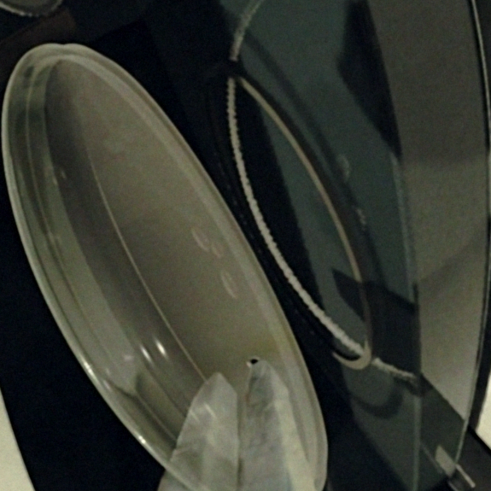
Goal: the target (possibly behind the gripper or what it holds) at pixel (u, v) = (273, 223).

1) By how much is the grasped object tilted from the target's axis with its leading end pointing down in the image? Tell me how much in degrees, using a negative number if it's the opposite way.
-2
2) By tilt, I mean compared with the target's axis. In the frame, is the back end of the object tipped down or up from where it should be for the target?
down
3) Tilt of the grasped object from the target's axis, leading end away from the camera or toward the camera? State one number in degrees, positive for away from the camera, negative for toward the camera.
-14
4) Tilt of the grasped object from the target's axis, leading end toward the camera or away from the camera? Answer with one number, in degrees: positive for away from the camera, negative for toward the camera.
-14
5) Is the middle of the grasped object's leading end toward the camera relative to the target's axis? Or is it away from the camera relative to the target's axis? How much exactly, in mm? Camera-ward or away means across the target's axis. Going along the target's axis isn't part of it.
Hard to tell from this view: probably between 7.0 mm toward and 5.0 mm away. I'd look again from closer, or from another side.
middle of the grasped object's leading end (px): (225, 251)
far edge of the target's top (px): (251, 235)
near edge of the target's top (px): (327, 194)
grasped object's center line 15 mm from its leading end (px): (202, 264)
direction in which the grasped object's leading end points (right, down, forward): [0.87, -0.47, -0.14]
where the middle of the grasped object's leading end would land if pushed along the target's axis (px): (275, 226)
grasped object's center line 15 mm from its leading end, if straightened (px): (201, 264)
